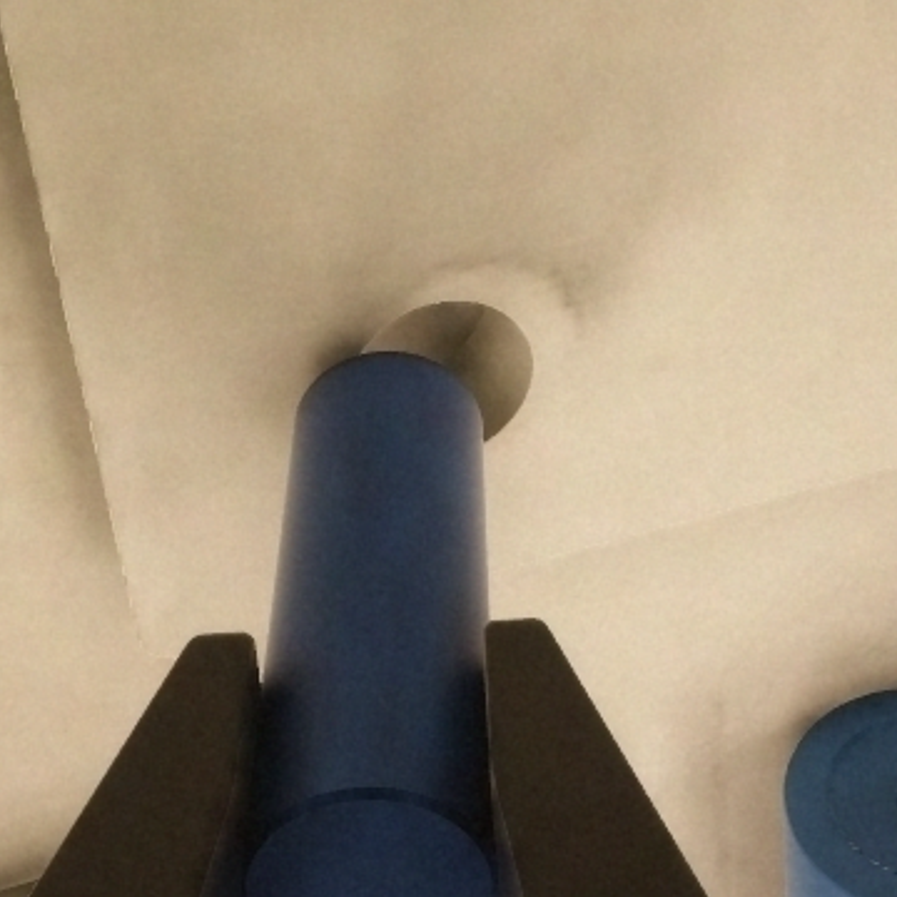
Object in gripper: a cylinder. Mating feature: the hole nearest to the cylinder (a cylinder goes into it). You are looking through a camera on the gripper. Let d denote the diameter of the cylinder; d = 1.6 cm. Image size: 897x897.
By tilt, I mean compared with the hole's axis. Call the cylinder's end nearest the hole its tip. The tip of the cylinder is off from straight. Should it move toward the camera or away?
toward
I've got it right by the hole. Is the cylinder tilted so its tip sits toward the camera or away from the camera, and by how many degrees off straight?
Tip away from the camera, 8°
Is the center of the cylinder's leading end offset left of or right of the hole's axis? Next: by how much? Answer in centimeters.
0.6 cm left
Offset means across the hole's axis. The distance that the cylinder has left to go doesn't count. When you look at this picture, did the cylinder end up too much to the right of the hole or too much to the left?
left
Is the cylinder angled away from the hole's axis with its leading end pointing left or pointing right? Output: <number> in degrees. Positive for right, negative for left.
13
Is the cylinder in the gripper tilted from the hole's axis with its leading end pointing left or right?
Right
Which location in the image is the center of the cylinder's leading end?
(388, 427)
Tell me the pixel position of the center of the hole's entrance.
(441, 383)
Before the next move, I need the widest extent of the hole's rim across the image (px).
192
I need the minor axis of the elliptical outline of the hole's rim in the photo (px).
149
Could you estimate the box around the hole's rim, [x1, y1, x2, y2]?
[348, 301, 532, 461]
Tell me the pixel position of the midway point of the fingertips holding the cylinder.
(354, 676)
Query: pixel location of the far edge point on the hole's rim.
(470, 451)
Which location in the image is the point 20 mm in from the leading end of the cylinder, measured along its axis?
(382, 579)
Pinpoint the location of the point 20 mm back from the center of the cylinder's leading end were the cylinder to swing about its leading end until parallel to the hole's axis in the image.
(452, 581)
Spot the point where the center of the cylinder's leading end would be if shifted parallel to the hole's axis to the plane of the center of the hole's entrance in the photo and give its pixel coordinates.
(376, 398)
